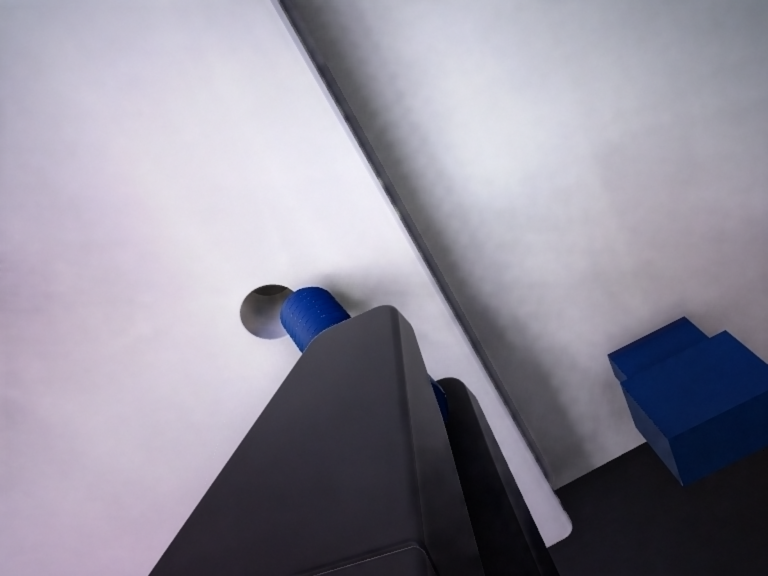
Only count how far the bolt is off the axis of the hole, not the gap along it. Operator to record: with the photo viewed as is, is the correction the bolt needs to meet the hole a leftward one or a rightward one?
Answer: Leftward
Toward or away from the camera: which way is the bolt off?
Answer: Toward the camera
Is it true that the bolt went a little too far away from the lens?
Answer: No
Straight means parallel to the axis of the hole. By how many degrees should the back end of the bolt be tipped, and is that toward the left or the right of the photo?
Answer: 15°, toward the left.
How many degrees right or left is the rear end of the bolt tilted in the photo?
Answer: 15° right.
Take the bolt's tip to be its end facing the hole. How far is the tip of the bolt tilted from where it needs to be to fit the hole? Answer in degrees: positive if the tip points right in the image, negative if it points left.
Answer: -15°
